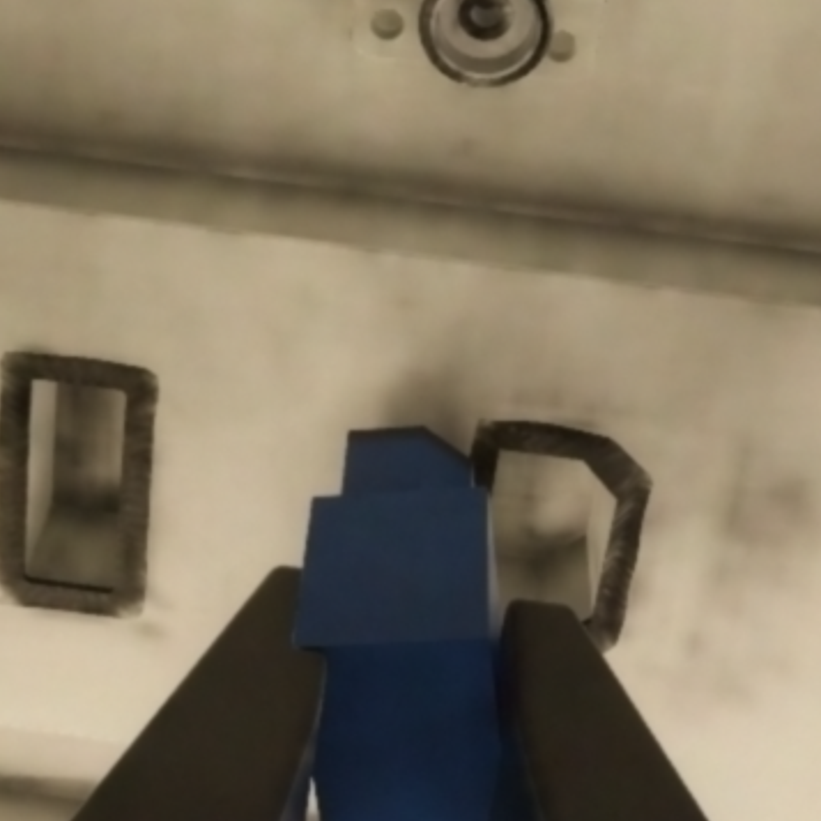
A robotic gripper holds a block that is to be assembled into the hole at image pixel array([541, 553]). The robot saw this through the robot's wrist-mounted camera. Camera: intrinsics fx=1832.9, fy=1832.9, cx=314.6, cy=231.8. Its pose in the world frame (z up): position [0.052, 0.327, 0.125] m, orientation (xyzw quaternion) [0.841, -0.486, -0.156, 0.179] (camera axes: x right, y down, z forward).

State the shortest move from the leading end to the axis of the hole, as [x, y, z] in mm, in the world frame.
[0.5, -10.4, 0.0]
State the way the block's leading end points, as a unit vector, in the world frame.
[-0.01, 0.01, -1.00]
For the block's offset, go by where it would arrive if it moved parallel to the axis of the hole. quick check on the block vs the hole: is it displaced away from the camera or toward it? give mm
toward the camera, 4.8 mm
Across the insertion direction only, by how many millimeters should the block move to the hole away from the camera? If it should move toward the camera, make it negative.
+4.8 mm
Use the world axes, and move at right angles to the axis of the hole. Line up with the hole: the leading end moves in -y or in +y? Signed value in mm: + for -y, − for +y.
10.4
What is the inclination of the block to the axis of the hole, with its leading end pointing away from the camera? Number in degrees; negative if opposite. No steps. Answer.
0
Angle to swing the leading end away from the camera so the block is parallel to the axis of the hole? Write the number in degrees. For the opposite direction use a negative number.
0
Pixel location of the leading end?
[419, 525]
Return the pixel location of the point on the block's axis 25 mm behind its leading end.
[408, 761]
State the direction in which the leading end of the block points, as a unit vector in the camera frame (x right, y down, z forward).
[0.08, -0.45, 0.89]
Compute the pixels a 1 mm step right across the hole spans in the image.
13.1
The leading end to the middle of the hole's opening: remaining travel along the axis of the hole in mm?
3.4 mm
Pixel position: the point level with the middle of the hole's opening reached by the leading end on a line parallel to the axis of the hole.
[421, 498]
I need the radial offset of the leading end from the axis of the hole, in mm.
10.4 mm
